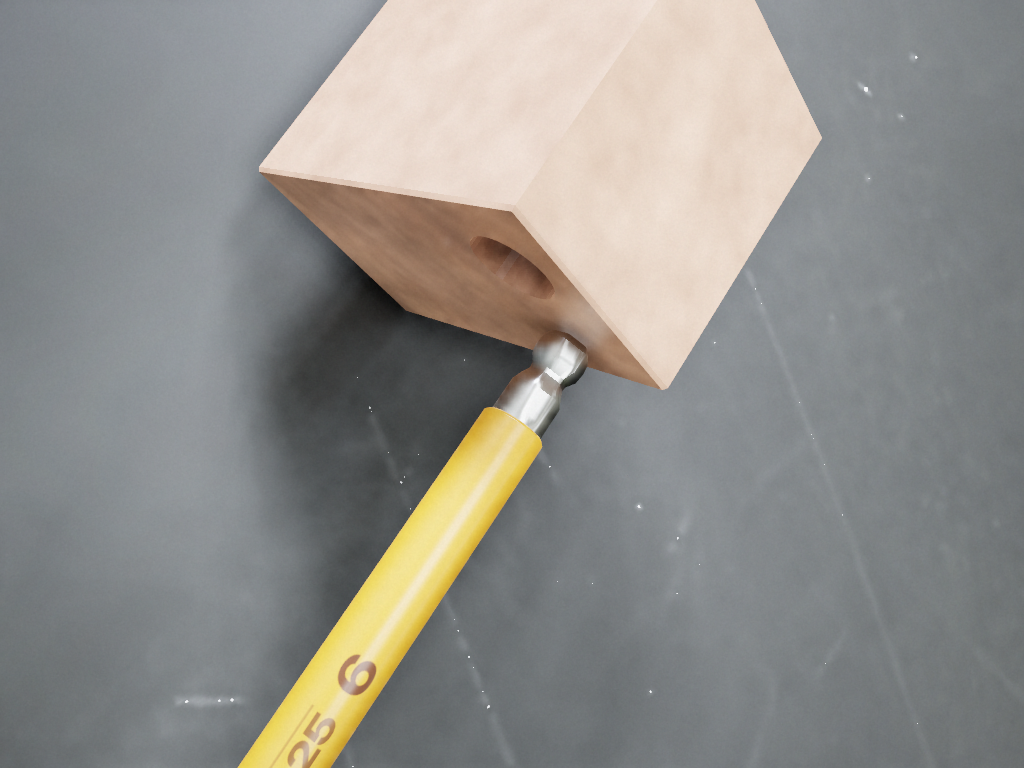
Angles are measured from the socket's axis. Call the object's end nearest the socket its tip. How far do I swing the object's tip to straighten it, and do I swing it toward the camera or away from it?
2°, toward the camera
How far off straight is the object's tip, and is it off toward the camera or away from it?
2°, away from the camera
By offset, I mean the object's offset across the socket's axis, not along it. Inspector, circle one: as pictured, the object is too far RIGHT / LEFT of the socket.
Right
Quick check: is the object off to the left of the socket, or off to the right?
It's off to the right.
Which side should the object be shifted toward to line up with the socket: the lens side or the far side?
the lens side
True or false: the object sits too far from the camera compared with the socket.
True
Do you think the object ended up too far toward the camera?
No
